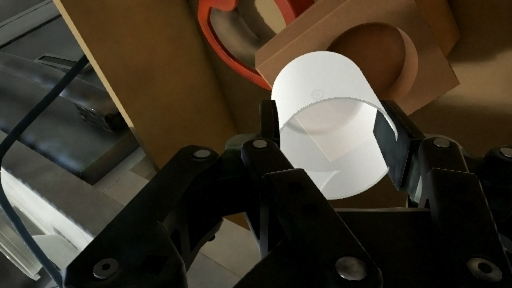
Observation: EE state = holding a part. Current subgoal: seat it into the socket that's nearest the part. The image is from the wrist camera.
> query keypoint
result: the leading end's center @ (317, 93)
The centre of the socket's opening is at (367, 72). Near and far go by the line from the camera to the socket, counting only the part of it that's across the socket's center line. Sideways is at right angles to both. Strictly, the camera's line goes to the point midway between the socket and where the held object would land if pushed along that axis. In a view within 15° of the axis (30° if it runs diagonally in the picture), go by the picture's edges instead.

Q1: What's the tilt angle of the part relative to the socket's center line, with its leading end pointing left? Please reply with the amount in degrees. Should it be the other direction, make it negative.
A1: -2.6
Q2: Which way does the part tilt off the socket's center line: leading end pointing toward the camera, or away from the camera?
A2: toward
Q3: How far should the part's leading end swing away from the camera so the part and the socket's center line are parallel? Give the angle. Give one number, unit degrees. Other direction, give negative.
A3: +3.5
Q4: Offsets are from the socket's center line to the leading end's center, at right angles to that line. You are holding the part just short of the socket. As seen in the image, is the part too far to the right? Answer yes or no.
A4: No
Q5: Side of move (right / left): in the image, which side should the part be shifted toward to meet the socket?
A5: Right
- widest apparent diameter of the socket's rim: 105 px
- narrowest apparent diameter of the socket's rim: 89 px
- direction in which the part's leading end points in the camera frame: [0.00, -0.57, 0.82]
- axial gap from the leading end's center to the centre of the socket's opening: 4 mm
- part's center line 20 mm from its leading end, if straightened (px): (324, 111)
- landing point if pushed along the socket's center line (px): (316, 90)
